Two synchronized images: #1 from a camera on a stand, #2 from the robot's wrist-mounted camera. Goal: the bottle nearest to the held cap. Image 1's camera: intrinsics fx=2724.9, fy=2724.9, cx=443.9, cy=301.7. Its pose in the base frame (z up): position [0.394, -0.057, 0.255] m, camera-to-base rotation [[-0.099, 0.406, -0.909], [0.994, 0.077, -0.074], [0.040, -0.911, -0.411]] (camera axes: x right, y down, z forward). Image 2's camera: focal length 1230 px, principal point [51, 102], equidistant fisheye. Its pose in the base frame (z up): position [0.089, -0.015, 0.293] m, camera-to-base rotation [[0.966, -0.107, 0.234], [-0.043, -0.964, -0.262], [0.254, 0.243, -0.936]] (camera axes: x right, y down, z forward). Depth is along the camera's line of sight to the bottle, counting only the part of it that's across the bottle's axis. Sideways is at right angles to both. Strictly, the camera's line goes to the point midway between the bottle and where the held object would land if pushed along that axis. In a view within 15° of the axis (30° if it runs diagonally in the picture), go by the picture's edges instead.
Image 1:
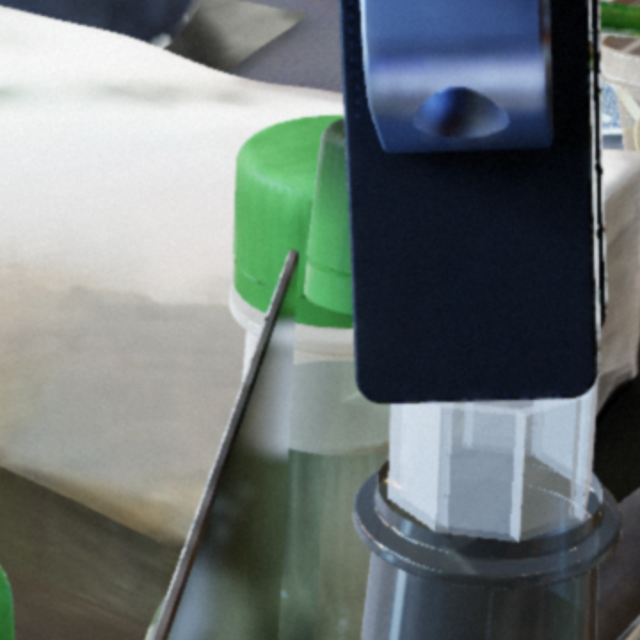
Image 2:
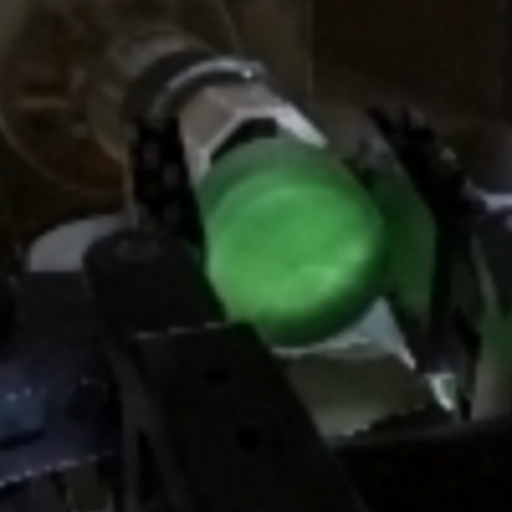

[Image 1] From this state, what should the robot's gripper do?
Swing the held cap's back end 3.4 degrees to the left and 14.8 degrees nearer to the camera, pivoting on its leading end. Move the held cap 5.9 mm to the right and 1.1 mm nearer to the camera. Then push it straight on.
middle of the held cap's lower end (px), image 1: [437, 308]
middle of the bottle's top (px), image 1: [496, 368]
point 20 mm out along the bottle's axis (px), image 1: [506, 175]
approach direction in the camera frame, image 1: [-0.04, 0.91, 0.41]
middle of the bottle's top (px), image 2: [262, 173]
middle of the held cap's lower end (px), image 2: [274, 226]
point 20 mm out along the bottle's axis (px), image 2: [326, 219]
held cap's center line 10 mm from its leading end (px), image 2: [286, 250]
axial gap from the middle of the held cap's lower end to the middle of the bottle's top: 5.6 mm
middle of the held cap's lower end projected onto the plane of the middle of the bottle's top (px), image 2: [258, 213]
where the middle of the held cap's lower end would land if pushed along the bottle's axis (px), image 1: [435, 360]
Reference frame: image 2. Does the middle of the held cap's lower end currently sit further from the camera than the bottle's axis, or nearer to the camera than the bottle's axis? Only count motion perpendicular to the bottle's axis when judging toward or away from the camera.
further
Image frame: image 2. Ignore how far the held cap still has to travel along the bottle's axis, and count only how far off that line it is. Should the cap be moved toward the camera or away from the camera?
toward the camera
